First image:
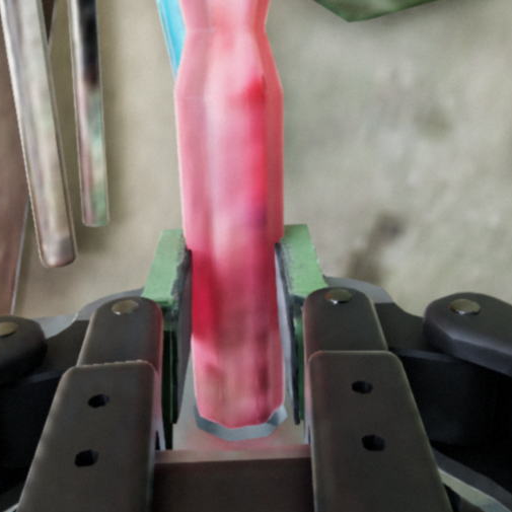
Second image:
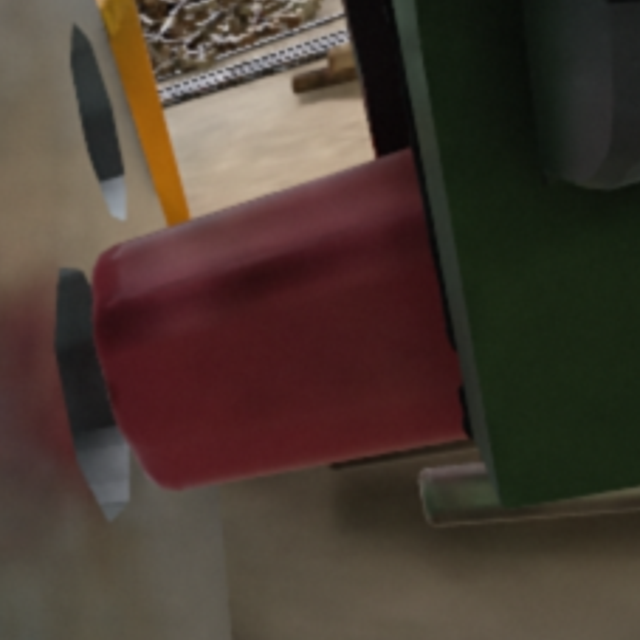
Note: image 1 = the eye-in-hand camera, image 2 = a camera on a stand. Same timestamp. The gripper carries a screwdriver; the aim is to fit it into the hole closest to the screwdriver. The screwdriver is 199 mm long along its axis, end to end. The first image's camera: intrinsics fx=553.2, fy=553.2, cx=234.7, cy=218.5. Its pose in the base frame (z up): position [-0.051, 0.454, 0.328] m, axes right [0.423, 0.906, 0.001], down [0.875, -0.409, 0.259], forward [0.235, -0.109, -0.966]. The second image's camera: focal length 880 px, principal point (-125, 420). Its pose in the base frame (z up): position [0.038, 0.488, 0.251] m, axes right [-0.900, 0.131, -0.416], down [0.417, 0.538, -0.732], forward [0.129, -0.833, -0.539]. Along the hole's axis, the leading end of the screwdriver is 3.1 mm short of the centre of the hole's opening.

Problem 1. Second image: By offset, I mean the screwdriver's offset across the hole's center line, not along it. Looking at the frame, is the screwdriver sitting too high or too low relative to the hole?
Too high
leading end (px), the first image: (239, 403)
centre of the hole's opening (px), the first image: (239, 410)
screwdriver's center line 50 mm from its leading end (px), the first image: (230, 224)
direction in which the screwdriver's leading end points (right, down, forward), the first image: [0.04, 0.94, 0.33]
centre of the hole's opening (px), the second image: (95, 390)
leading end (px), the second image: (124, 373)
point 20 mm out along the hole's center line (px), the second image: (325, 349)
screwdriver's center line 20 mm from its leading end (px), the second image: (361, 311)
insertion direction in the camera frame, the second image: [-0.88, 0.16, 0.45]
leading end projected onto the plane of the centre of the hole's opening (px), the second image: (91, 379)
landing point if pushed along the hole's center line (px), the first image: (239, 414)
